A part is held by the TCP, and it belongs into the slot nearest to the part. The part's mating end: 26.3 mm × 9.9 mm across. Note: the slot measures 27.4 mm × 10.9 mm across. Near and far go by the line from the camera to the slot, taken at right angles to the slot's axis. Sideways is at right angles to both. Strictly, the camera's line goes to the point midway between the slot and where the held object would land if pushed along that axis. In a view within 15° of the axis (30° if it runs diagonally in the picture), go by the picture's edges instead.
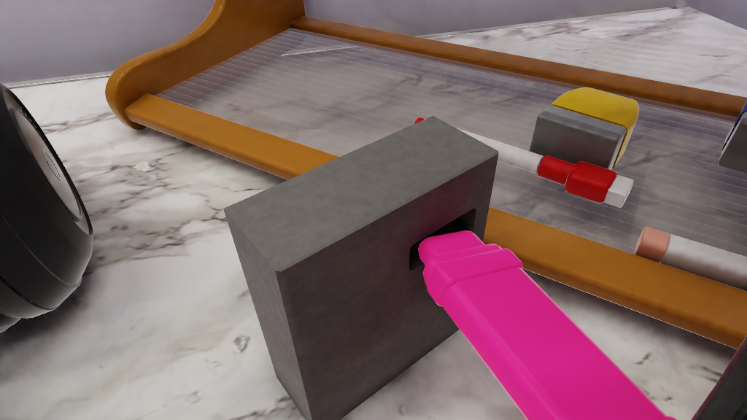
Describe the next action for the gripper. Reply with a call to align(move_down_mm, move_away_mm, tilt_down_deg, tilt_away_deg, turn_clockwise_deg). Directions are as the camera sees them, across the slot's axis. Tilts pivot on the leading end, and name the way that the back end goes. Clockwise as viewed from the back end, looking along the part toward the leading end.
align(-0.4, 3.2, -10, 7, -13)

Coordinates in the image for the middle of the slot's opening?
(443,238)

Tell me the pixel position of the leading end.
(442,239)

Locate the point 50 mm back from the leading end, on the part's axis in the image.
(566,383)

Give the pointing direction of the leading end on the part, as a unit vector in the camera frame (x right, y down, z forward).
[-0.44, -0.59, 0.68]

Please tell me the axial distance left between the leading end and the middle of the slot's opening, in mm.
1.7 mm

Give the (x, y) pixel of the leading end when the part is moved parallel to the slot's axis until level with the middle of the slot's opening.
(438,236)
